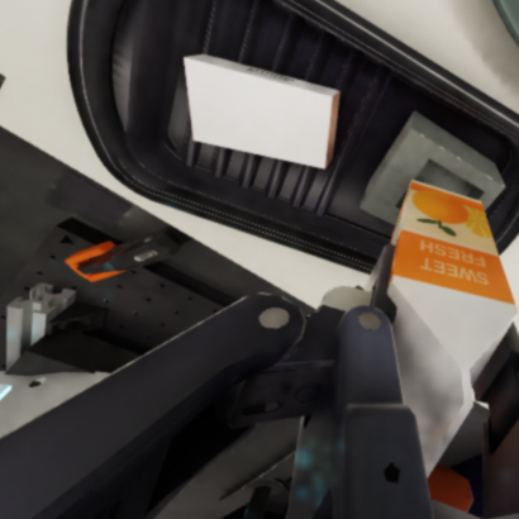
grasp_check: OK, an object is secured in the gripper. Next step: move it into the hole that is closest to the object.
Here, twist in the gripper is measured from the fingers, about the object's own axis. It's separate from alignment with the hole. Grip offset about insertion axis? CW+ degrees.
-7°
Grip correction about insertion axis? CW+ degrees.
+7°
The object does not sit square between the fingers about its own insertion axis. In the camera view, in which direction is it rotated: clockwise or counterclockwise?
Counterclockwise
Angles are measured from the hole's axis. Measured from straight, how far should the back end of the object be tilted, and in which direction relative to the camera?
5°, away from the camera
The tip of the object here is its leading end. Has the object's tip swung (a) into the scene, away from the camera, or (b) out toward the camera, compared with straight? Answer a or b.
a
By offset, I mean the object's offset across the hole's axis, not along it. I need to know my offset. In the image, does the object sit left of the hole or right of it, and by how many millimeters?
Left of it, 2.8 mm
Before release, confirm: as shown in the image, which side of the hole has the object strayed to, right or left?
Left
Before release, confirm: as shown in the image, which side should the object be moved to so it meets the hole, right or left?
Right
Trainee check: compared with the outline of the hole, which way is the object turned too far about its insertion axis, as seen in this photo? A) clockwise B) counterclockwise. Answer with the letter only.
B
